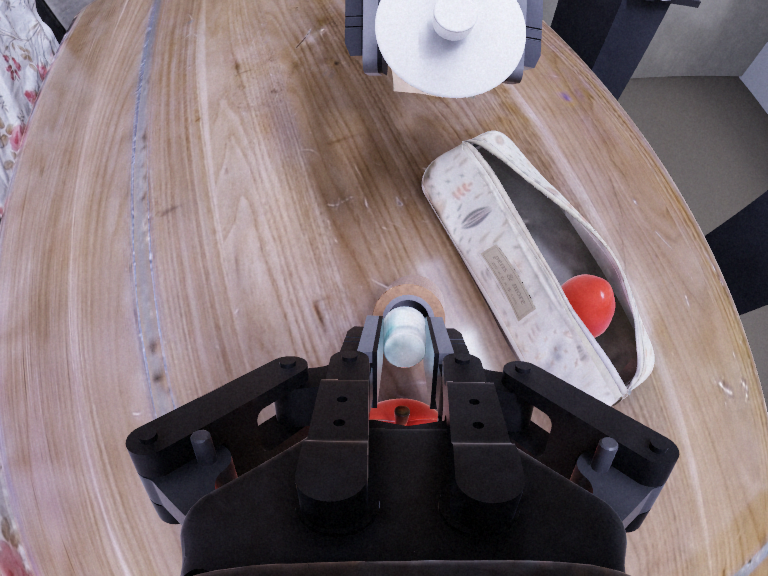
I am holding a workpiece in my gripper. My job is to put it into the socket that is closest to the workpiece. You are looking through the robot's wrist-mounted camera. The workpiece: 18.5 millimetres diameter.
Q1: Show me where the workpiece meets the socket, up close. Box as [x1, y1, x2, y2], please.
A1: [360, 250, 460, 350]
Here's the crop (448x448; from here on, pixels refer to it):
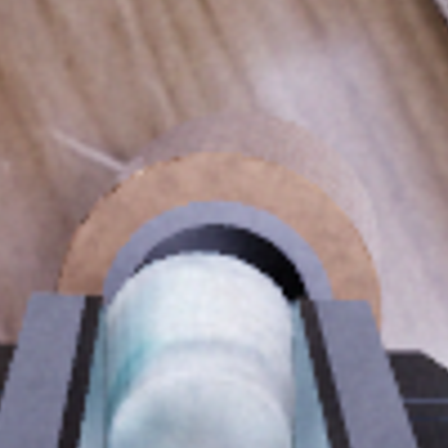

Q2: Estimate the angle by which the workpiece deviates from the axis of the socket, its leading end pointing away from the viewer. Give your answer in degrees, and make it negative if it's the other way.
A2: -11

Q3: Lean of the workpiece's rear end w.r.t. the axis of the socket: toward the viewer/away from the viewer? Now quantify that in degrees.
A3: away, 11 degrees

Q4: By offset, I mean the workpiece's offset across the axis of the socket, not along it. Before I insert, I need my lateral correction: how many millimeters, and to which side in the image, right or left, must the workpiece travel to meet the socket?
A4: 0.9 mm, right

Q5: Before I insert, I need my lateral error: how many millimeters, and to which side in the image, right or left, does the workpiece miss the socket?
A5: 0.9 mm, left

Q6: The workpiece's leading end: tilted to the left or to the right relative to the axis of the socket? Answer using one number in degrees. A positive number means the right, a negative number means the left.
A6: -9

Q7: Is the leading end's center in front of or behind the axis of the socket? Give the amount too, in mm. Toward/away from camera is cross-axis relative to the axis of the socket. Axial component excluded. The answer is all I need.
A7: in front, 1.4 mm

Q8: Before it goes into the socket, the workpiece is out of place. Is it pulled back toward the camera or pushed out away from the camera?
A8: Pulled back

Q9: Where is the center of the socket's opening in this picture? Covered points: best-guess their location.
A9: (216, 316)

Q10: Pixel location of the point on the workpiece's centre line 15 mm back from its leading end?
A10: (200, 423)

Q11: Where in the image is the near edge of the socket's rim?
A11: (246, 229)

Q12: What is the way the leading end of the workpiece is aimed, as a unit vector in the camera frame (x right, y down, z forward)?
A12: [0.04, -0.39, 0.92]

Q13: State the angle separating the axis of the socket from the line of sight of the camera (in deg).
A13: 15 degrees

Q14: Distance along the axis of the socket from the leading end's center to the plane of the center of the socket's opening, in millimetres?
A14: 15.3 mm

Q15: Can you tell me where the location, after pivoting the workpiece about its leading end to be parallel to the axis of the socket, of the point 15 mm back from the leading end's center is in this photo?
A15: (183, 386)

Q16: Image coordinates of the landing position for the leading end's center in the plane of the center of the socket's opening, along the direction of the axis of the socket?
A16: (213, 301)
